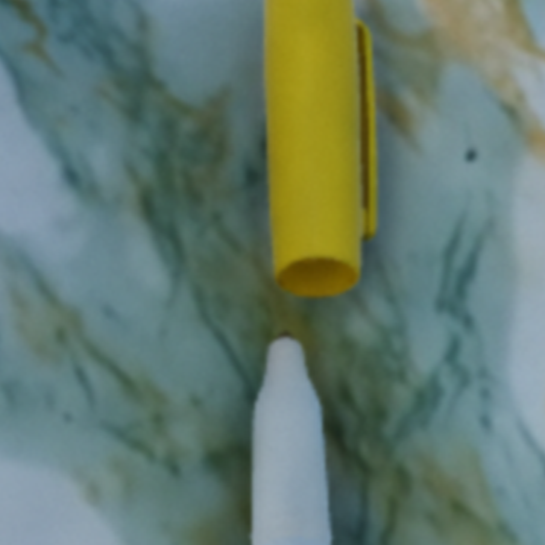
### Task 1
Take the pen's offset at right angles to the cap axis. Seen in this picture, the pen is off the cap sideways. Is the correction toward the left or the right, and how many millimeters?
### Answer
Toward the right, 4.3 mm

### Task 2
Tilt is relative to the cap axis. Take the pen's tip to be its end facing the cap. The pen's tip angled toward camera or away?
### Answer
away

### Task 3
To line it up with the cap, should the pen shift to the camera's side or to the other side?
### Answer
the camera's side

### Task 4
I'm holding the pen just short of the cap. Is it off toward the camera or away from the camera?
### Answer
It's off away from the camera.
